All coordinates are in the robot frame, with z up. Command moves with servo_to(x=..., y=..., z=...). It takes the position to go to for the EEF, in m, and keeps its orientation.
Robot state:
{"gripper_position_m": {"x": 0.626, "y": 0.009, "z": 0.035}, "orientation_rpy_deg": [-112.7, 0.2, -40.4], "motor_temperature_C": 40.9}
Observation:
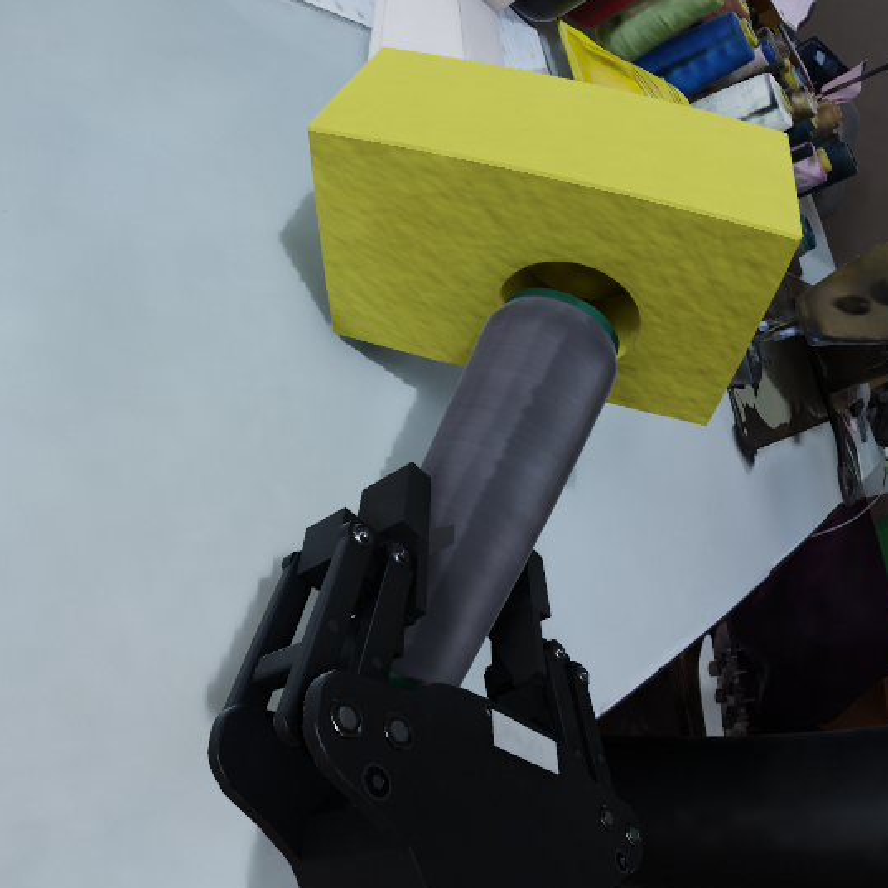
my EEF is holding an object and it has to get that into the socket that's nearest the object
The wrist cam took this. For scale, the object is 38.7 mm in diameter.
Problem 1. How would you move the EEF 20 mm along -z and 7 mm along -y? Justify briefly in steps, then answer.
Now at {"x": 0.626, "y": 0.009, "z": 0.035}
Move by {"x": 0.000, "y": -0.007, "z": -0.020}
x: 0.626 + 0.000 = 0.626
y: 0.009 - 0.007 = 0.002
z: 0.035 - 0.020 = 0.015
=> servo_to(x=0.626, y=0.002, z=0.015)
